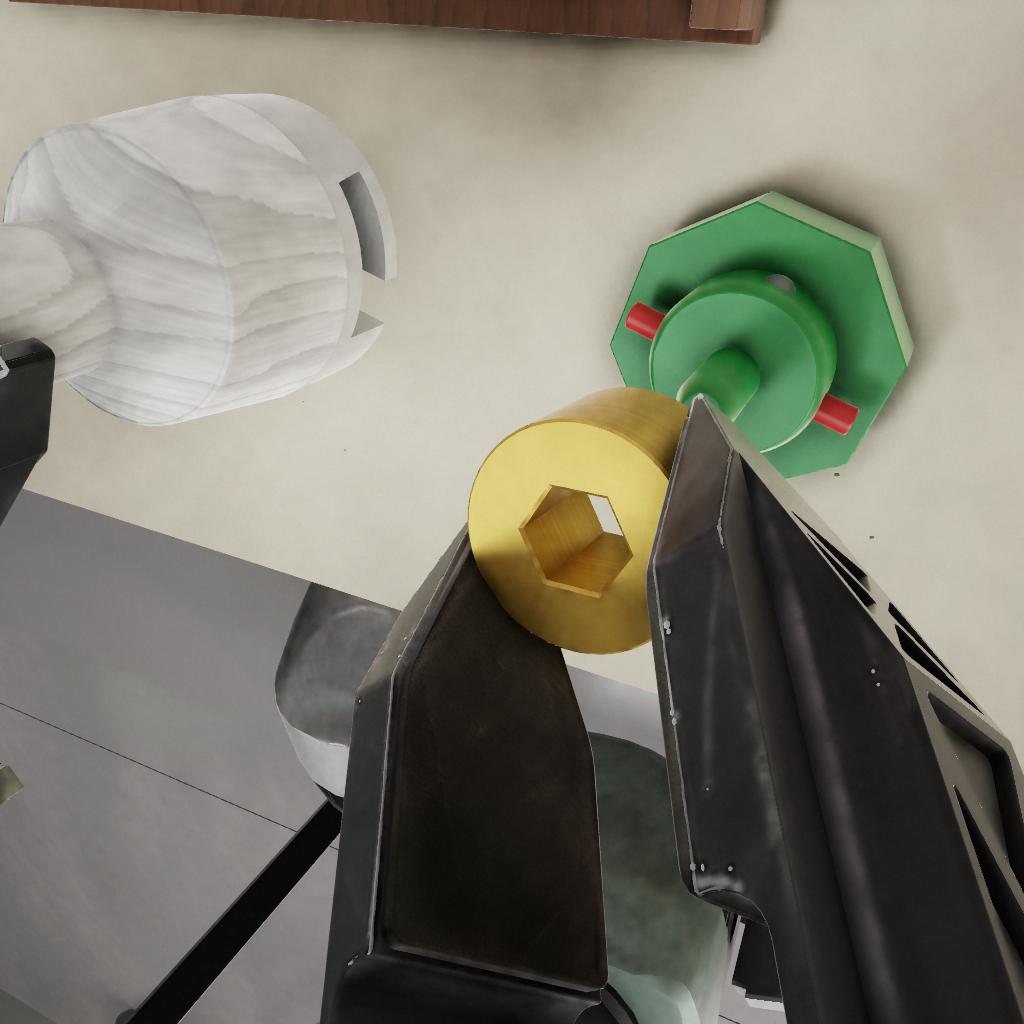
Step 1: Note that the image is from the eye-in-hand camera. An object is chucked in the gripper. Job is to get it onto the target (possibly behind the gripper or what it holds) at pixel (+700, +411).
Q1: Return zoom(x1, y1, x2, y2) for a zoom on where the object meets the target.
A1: zoom(460, 320, 750, 610)
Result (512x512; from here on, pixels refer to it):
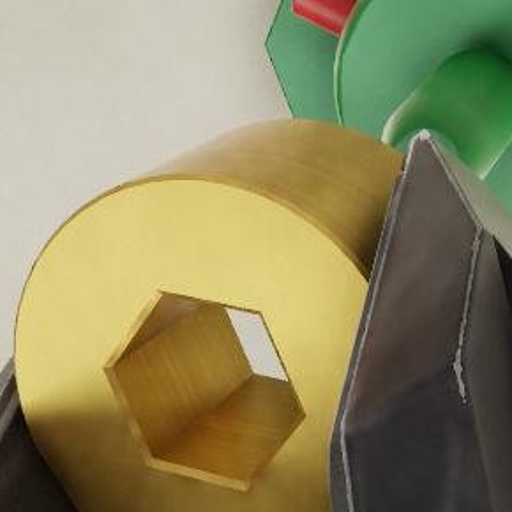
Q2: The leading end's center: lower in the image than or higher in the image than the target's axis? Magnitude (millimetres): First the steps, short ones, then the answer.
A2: Leading end at (304, 308), target at (424, 162)
Gap along the axis ≈ 26.0 mm
Pushed straight on, it lands at (413, 178)
Its miss has a component of 18.0 px toward the bottom of the picture
Scale that way ≈ 11.75 px/mm
Offset = 18.0 / 11.75 = 1.5 mm
=> 1.5 mm lower
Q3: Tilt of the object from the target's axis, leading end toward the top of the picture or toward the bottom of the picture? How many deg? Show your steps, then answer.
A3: Leading end at (304, 308)
10 mm back along its center line: (247, 354)
If it were straight, that would be at (250, 372)
The difference has a component of 16.4 px toward the top of the picture
At about 14.08 px/mm, that's 16.4 / 14.08 = 1.2 mm
Its rear end leans asin(1.2 / 10) = 7° that way, so its leading end points toward the bottom of the picture
=> 7° down
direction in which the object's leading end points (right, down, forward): [0.46, -0.30, 0.83]
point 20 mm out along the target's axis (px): (345, 256)
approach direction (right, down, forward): [0.44, -0.42, 0.80]
